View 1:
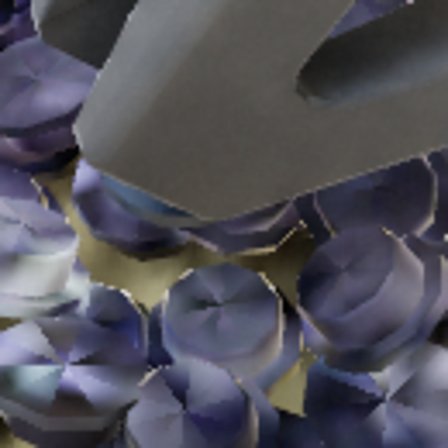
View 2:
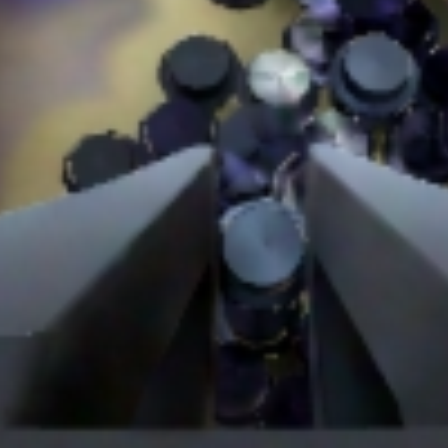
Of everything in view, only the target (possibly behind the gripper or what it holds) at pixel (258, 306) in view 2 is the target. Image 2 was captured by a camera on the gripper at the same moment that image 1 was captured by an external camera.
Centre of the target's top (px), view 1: (220,305)
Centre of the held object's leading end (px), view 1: (184,160)
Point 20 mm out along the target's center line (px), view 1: (204,144)
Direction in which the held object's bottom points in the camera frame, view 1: [0.15, 0.70, 0.70]
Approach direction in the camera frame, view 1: [0.19, 0.69, 0.70]
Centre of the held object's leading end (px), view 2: (262,256)
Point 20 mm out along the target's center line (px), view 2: (260,265)
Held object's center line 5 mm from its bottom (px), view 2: (262,245)
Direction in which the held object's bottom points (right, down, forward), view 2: [0.03, 0.19, 0.98]
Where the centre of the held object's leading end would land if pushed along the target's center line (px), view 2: (259,295)
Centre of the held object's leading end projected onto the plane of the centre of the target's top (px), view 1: (201,307)
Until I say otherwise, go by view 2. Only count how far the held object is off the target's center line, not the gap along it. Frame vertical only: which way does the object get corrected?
Toward the bottom
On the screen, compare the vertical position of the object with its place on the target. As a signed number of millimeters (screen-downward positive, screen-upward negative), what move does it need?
+1.5 mm
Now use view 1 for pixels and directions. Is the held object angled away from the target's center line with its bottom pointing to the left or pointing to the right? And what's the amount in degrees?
2° left
